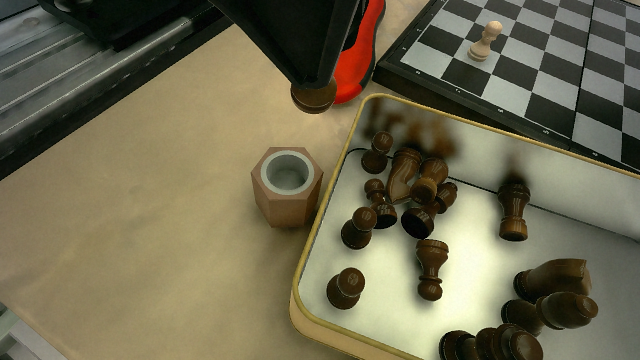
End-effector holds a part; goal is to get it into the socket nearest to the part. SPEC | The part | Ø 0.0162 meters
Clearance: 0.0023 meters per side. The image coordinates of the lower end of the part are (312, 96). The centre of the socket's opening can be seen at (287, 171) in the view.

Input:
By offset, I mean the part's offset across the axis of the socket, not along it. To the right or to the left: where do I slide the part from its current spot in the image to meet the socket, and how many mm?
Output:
To the left, 8.2 mm
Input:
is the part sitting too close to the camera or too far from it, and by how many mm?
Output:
too far from the camera, 2.7 mm
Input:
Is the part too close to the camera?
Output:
No.
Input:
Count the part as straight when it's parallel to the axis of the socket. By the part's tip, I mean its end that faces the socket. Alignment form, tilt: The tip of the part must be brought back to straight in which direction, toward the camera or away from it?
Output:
The tip must be brought back 12.2° toward the camera.
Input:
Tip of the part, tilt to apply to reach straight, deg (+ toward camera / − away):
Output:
12.2°
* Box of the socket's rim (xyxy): [266, 154, 308, 190]
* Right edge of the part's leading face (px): (334, 98)
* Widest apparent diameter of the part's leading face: 44 px
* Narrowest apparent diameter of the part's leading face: 37 px
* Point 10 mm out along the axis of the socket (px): (288, 159)
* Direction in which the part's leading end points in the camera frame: [-0.11, 0.33, 0.94]
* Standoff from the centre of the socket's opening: 46.7 mm
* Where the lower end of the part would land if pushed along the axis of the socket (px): (304, 168)
